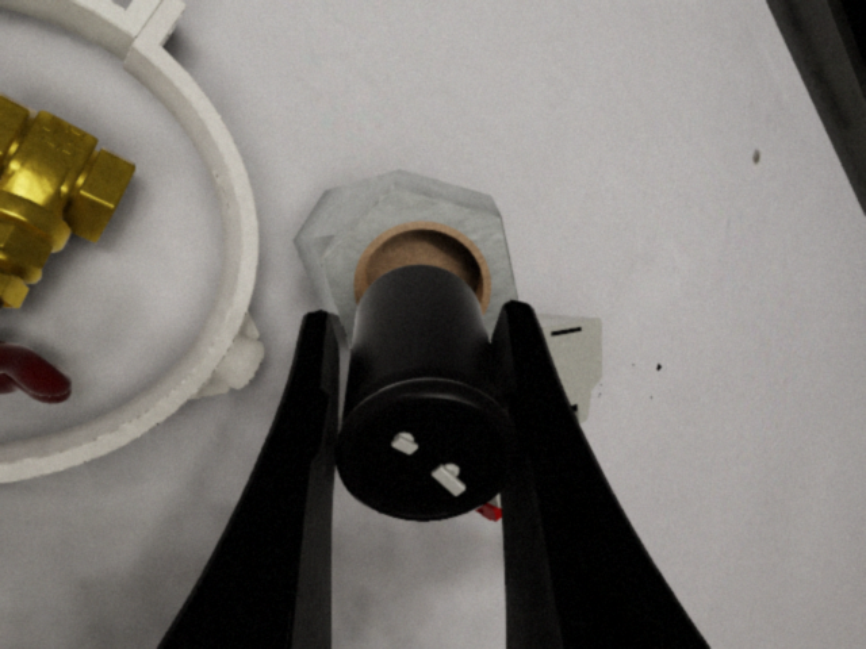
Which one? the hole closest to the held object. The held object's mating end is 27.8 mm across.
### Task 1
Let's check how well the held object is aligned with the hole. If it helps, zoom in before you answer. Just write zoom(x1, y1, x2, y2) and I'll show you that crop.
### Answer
zoom(150, 140, 590, 580)
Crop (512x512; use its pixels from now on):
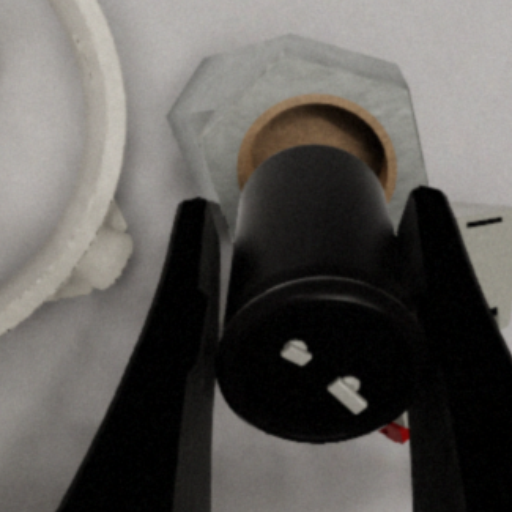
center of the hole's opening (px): [317, 172]
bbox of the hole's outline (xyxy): [246, 103, 388, 236]
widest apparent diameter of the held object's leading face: 144 px
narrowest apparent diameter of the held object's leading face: 124 px
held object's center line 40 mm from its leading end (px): [321, 354]
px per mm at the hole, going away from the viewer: 4.3
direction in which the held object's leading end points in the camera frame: [-0.05, -0.52, 0.85]
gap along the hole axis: 18.5 mm
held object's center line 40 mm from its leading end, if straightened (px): [305, 325]
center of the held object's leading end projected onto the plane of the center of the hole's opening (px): [314, 173]
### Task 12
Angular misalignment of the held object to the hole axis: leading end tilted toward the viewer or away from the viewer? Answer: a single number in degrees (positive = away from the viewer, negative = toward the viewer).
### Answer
-7.1
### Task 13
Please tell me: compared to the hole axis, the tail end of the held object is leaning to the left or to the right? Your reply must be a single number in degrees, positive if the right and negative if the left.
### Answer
3.5
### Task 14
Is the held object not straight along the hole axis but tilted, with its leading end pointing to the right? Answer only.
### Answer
no
